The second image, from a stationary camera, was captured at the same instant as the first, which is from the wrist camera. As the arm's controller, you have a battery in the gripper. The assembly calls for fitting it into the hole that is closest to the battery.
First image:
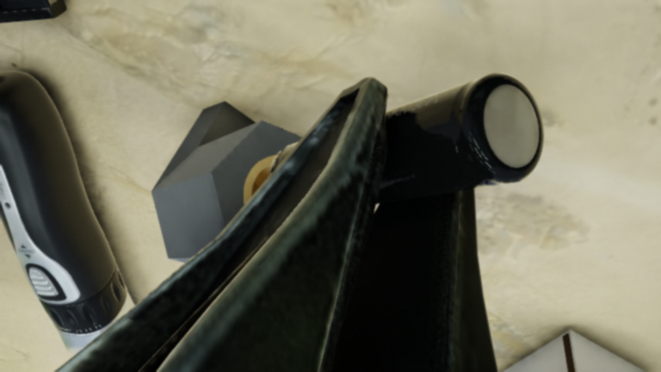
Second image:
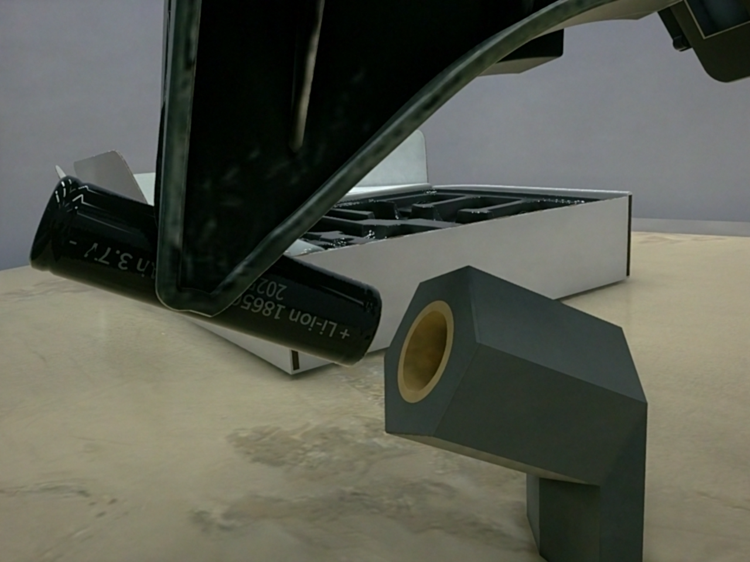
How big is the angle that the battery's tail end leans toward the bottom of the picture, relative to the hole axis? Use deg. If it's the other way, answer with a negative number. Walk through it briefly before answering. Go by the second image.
Leading end at (365, 328)
50 mm back along its center line: (137, 248)
If it were straight, that would be at (137, 249)
The difference has a component of 1.3 px toward the top of the picture
At about 5.2 px/mm, that's 1.3 / 5.2 = 0.2 mm
Its tail end leans asin(0.2 / 50) = 0° that way
Answer: 0

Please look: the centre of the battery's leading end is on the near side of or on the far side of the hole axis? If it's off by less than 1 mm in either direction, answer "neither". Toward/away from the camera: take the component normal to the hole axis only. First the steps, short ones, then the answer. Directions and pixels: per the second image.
The second image: leading end at (365, 328), hole at (424, 350)
The first image: leading end at (298, 179), hole at (282, 198)
Let g be the gap along the axis, d the offset away from the second image's camera, and s the offset downward in the second image
s ≈ -0.5 mm
In the second image it looks 13.6 mm out along the axis: 0.9 g + 0.44 d = 13.6
In the first image it looks -3.9 mm across the axis (down is positive): 0.64 d - 0.77 s = -3.9
Solving: g = 18.4 mm, d = -6.7 mm
Answer: near side

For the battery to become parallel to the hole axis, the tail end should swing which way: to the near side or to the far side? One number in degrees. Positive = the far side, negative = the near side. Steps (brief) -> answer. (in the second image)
If it were straight, the battery would be seen about 69° from end-on
It's seen about 69° from end-on
Its tail end leans 69 - 69 = 0°
Answer: 0
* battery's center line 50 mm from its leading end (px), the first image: (438, 146)
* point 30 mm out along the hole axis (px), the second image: (308, 311)
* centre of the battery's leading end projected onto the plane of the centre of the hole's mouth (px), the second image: (437, 352)
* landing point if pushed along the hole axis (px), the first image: (263, 187)

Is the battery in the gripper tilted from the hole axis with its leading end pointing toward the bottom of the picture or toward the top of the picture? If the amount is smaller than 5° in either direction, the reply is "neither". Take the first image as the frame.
neither

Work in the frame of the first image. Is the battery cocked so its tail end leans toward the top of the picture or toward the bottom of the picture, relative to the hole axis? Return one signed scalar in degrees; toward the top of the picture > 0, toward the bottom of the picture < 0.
0

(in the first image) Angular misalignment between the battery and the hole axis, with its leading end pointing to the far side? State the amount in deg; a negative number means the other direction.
+1
